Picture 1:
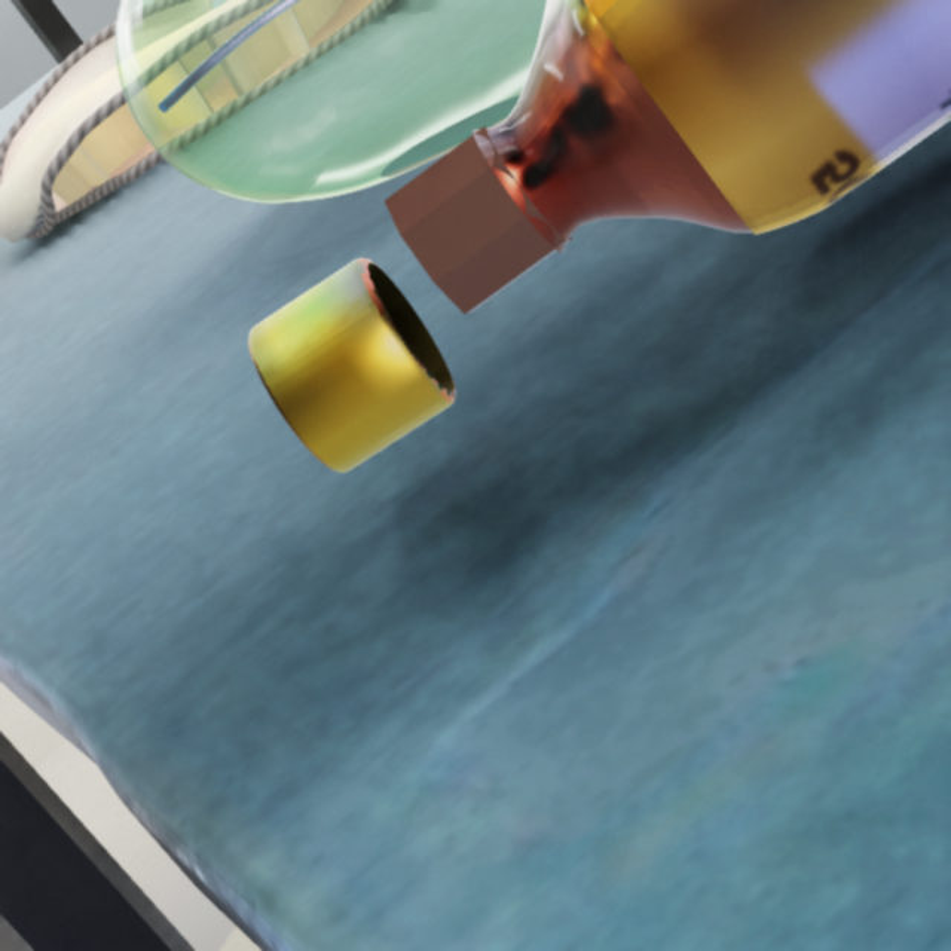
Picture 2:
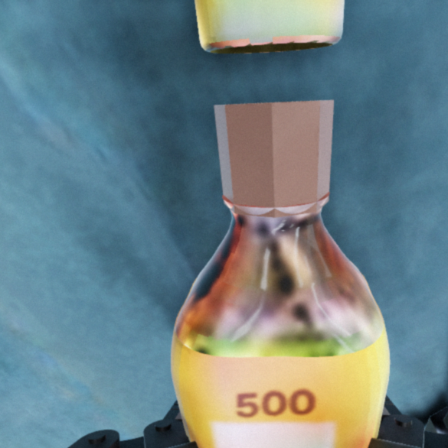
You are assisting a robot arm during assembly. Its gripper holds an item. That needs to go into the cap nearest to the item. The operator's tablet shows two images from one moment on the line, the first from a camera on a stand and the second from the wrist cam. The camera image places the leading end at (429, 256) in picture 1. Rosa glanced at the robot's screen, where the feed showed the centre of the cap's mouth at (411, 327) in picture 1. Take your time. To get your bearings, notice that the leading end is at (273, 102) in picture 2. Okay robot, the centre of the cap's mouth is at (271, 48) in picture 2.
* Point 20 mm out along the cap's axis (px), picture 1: (499, 269)
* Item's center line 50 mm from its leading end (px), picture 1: (647, 96)
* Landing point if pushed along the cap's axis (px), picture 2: (271, 45)
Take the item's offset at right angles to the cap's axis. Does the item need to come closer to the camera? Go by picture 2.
No.
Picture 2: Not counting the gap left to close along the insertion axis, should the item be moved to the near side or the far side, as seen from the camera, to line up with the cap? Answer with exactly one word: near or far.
far
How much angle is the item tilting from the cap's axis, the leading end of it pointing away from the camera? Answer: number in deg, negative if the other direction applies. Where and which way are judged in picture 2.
3
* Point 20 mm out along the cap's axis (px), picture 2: (274, 139)
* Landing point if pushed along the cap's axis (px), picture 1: (382, 287)
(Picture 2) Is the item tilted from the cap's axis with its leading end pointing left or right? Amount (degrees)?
Right, 1°
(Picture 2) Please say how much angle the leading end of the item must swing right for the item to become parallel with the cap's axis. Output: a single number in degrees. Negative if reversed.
-1
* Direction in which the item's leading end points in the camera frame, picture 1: [-0.80, 0.57, 0.20]
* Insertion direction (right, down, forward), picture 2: [-0.05, -0.84, -0.55]
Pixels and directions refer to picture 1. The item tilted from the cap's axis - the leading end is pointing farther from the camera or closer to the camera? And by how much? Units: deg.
Farther, 2°
